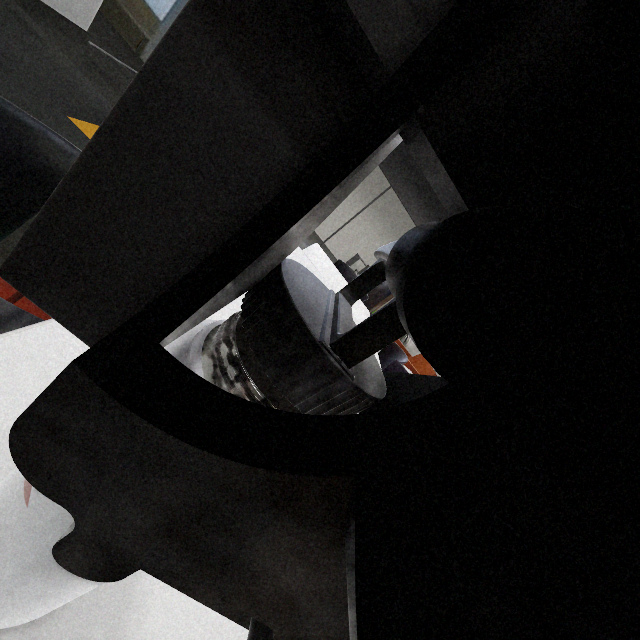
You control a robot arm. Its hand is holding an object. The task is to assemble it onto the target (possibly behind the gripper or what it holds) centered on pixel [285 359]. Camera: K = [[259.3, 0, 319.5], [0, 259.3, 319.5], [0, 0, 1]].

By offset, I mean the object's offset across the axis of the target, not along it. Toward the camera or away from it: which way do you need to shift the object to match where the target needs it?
Toward

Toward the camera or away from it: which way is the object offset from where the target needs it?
Away

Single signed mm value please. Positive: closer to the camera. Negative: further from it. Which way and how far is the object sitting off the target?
-2.6
